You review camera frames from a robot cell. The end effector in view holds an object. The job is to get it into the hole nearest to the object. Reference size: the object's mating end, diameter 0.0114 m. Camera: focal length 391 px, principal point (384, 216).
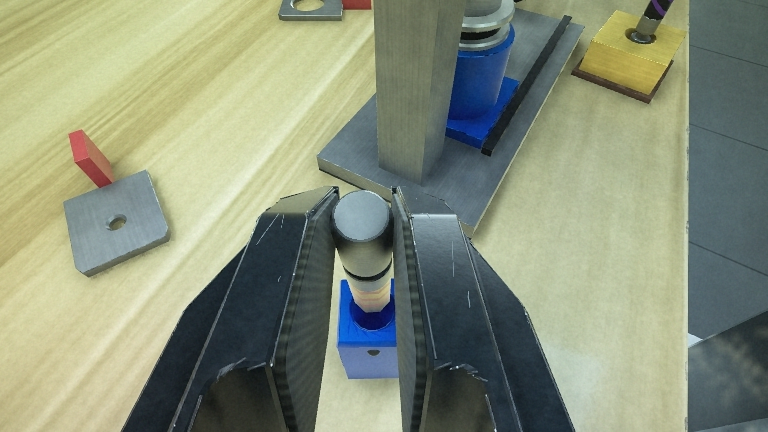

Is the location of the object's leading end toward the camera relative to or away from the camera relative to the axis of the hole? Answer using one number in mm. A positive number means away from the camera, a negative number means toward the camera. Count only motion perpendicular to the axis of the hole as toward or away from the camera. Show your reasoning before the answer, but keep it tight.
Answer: Leading end at (372, 294), hole at (372, 308)
Gap along the axis ≈ 4.1 mm
Pushed straight in, it lands at (372, 299)
Its miss has a component of 8.7 px away from the camera
Scale that way ≈ 2.8 px/mm
Offset = 8.7 / 2.8 = 3.1 mm
Answer: 3.1
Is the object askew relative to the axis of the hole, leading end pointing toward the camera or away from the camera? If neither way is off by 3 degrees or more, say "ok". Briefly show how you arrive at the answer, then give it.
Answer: If it were straight, the object would be seen about 24° from end-on
It's seen about 12° from end-on
Its rear end leans 24 - 12 = 12° toward the camera, so its leading end points away from the camera
Answer: away
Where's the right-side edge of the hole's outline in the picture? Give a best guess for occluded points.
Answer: (395, 306)
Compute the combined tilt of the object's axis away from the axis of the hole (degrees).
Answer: 11
